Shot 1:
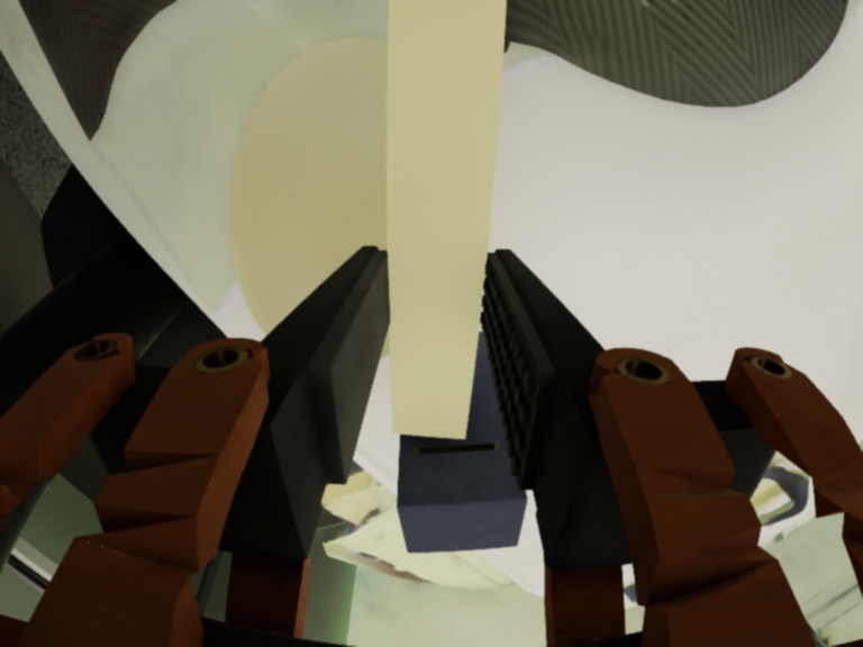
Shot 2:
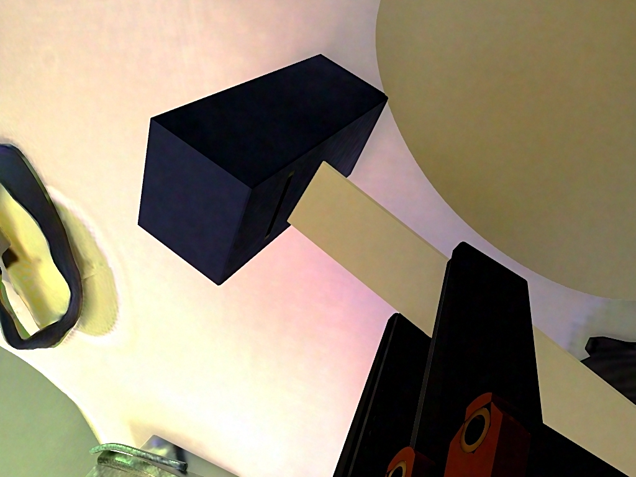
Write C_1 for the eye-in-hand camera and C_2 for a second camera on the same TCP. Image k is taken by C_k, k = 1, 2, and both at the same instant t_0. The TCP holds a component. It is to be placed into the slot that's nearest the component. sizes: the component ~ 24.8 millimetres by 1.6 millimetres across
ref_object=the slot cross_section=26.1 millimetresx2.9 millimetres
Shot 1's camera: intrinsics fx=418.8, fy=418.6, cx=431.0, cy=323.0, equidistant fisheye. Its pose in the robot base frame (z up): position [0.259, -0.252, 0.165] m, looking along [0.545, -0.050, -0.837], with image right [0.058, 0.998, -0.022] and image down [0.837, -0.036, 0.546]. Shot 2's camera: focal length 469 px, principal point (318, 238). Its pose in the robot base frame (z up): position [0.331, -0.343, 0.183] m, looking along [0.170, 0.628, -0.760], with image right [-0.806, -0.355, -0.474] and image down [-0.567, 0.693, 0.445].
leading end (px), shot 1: (428, 435)
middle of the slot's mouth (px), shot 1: (456, 448)
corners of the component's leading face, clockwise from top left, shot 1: (393, 430), (465, 436), (465, 440), (392, 434)
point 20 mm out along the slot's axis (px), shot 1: (455, 408)
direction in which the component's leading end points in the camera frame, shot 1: [-0.03, 0.84, 0.54]
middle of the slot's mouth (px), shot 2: (278, 207)
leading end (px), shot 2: (304, 192)
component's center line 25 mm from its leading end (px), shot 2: (368, 243)
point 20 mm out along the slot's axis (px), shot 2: (329, 243)
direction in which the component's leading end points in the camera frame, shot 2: [-0.77, -0.63, 0.11]
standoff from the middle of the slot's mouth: 5 mm
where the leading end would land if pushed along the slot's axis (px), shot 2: (290, 182)
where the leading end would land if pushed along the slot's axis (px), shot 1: (429, 445)
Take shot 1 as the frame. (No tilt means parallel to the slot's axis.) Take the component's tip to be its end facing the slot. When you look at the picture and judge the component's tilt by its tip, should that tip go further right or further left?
The tip should go further right.
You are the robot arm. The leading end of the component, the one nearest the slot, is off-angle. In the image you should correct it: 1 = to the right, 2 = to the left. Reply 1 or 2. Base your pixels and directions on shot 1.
1
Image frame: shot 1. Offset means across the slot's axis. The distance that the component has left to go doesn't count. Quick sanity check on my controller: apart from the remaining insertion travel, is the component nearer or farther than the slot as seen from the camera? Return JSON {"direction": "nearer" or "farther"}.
{"direction": "farther"}
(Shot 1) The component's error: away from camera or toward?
Away from the camera.
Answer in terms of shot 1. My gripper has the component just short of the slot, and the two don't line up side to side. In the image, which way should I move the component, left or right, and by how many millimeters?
Right, 9 mm
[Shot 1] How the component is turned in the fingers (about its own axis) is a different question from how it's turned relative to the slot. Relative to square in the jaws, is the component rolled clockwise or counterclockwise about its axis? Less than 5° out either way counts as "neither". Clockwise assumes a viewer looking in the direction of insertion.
neither
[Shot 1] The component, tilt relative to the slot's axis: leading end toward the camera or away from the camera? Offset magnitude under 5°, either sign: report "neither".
neither
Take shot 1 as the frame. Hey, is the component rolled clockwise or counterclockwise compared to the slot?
clockwise
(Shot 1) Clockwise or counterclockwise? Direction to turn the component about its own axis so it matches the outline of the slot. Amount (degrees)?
counterclockwise, 6°
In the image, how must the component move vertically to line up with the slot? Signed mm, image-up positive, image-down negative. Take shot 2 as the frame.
-9 mm
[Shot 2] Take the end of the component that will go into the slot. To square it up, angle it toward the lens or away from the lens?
Away from the lens
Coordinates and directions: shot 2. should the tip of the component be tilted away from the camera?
yes
